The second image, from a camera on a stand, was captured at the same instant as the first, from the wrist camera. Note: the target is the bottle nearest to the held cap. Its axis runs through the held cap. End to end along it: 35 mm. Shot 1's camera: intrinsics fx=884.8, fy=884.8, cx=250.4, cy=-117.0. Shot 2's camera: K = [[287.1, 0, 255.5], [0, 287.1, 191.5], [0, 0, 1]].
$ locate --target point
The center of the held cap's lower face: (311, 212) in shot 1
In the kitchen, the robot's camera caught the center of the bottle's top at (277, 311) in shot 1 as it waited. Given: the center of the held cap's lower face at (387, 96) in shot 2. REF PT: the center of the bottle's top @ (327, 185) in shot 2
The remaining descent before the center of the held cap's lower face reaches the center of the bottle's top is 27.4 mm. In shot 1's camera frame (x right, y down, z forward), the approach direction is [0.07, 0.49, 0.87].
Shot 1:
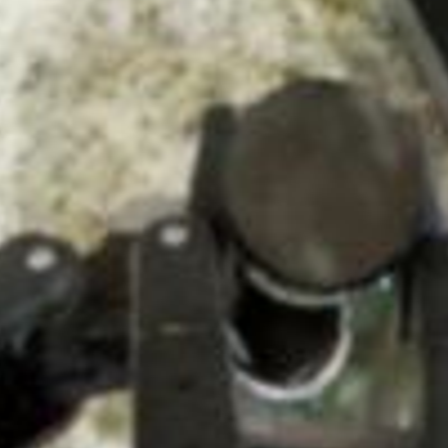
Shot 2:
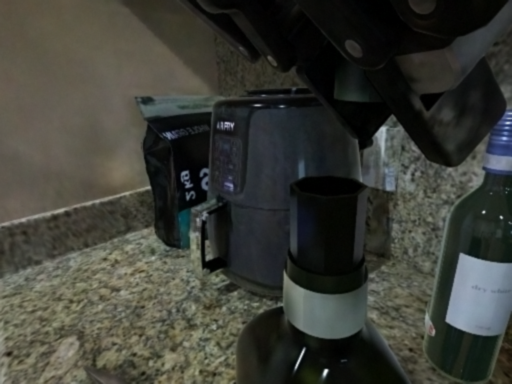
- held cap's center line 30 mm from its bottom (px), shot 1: (321, 184)
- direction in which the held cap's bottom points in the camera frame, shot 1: [0.01, 0.47, 0.88]
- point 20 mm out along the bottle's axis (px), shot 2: (330, 124)
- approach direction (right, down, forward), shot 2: [0.05, 0.94, 0.33]
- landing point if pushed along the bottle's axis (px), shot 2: (378, 184)
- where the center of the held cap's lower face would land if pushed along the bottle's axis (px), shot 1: (312, 234)
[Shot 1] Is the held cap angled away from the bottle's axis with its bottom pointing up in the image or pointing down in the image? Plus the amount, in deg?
up, 1 degree
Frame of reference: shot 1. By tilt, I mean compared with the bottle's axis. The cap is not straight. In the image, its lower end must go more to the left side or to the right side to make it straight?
right
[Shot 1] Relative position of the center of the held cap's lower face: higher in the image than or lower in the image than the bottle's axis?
higher
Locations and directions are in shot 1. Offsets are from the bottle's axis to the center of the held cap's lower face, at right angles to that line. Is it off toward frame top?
Yes
